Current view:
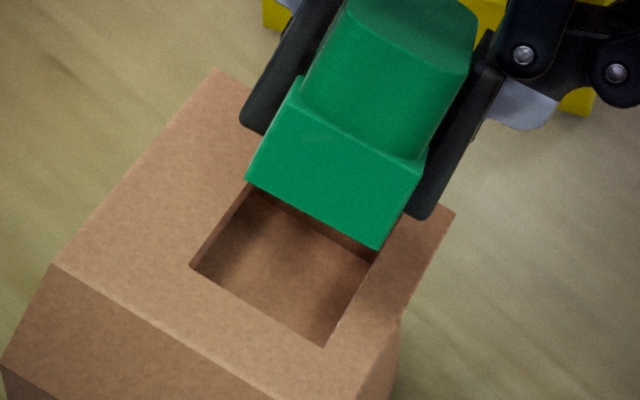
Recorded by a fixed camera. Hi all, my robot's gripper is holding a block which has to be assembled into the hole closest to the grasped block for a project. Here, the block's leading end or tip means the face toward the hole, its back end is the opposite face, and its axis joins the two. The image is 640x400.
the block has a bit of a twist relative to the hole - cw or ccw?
ccw
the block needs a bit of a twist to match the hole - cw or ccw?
cw
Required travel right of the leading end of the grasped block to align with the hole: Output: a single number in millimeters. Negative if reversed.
+2.6
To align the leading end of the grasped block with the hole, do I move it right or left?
right
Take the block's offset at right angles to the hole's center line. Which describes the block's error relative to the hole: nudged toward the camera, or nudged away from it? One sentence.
It's nudged toward the camera.
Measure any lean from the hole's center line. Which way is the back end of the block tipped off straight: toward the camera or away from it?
The back end is tipped away from the camera.
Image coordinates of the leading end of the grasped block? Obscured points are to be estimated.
(327, 169)
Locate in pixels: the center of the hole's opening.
(301, 236)
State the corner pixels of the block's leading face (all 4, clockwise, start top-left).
(282, 95), (402, 161), (378, 253), (242, 179)
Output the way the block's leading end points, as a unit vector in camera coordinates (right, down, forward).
[-0.47, 0.82, 0.32]
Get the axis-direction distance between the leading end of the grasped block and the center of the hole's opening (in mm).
19.4 mm
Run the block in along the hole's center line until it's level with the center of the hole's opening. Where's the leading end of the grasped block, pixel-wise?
(288, 235)
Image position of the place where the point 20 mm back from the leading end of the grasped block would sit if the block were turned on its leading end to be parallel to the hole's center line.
(369, 99)
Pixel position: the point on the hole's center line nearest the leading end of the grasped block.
(340, 171)
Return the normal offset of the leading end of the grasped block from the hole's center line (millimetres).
3.4 mm
